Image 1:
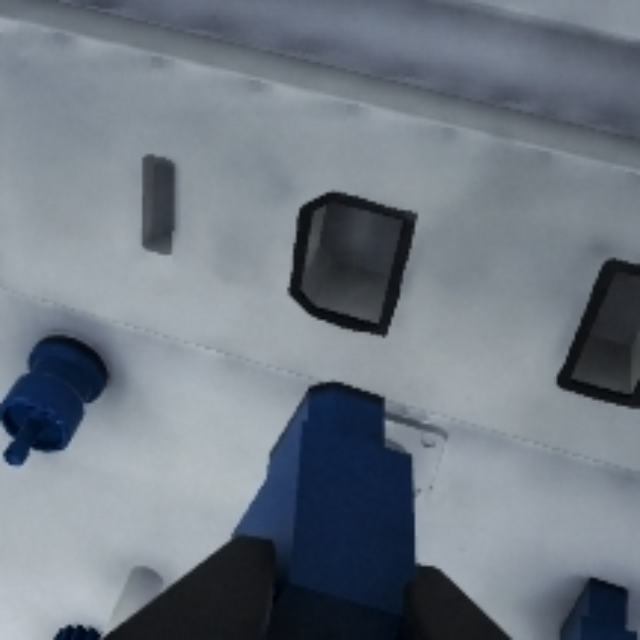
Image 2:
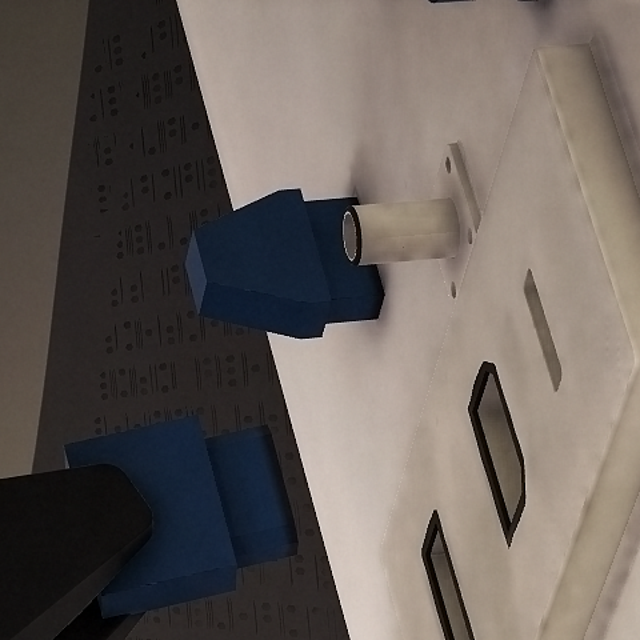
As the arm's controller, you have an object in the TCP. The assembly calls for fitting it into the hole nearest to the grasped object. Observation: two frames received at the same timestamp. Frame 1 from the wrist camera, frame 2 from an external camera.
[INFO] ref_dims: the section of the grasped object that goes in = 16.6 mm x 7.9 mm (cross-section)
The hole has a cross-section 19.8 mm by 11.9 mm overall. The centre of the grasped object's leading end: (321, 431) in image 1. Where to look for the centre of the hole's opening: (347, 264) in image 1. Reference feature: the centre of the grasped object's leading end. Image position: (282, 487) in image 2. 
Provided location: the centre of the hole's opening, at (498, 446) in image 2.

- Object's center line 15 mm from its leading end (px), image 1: (314, 547)

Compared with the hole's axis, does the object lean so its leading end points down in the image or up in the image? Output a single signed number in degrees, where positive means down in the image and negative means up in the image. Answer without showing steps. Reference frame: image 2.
-7

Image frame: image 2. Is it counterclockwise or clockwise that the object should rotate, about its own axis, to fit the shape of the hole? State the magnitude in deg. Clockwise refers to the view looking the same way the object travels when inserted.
15° counterclockwise
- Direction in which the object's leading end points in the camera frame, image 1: [0.08, -0.61, 0.79]
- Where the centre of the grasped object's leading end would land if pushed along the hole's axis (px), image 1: (374, 268)

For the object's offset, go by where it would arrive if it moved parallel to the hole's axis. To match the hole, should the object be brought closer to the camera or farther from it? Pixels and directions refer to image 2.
Closer

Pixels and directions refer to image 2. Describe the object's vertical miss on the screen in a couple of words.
Too far down

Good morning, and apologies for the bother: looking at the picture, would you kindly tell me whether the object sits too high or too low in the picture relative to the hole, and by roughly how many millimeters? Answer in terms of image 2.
Too low, by 2.5 mm
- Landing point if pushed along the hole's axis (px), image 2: (494, 465)

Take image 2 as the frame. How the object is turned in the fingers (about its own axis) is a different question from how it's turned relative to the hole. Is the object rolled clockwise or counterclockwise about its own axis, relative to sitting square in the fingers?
Clockwise
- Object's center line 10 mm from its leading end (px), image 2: (208, 504)
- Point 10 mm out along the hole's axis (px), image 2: (426, 453)
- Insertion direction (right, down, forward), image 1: [0.28, -0.59, 0.76]

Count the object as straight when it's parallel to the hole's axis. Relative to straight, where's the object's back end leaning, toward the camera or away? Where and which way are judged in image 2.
It's leaning away from the camera.

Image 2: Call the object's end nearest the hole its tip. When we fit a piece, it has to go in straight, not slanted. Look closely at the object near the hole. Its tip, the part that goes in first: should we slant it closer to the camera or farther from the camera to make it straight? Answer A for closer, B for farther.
B

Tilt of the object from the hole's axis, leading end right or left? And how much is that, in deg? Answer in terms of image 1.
11° left

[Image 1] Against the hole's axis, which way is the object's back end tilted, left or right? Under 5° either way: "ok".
Right
